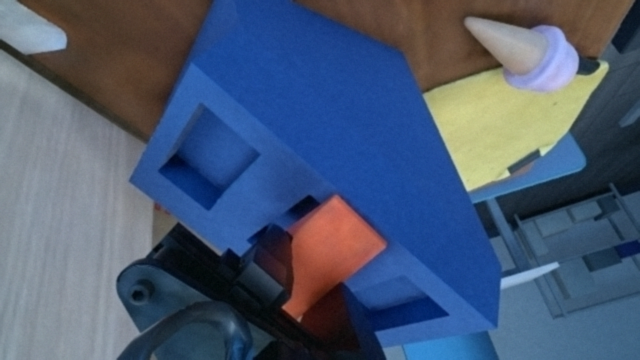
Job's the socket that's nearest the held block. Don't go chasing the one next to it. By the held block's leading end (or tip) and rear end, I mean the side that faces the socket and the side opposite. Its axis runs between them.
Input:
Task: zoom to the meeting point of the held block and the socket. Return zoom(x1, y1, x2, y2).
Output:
zoom(170, 0, 530, 360)
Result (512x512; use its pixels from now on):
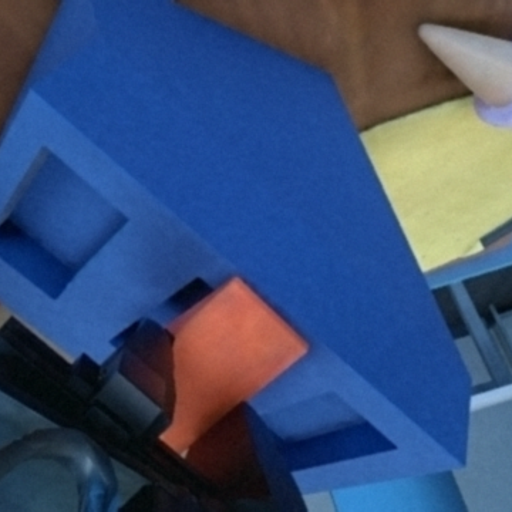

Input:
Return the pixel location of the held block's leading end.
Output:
[211, 347]

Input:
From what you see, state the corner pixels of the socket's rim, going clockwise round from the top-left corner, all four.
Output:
[107, 341], [198, 276], [276, 343], [172, 392]

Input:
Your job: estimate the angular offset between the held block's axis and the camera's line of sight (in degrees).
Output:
51

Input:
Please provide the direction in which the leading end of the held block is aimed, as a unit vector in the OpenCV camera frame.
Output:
[0.35, -0.58, 0.73]

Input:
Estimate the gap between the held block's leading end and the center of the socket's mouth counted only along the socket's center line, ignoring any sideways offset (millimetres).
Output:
4.1

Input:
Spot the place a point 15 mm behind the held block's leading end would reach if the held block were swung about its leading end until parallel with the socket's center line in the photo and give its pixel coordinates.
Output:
[192, 387]

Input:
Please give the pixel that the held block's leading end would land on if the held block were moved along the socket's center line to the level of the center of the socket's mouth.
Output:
[216, 337]

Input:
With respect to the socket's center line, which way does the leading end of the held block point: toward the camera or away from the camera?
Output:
away

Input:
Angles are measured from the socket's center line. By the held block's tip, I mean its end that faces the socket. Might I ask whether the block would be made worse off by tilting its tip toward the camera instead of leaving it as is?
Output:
No

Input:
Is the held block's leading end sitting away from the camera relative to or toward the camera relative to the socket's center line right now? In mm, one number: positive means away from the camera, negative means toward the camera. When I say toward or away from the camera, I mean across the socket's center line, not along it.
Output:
-10.7

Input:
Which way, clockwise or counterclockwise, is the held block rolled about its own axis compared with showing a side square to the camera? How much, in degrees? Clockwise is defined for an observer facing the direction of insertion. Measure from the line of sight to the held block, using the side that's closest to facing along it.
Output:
21 degrees clockwise

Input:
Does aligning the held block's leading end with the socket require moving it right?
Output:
no
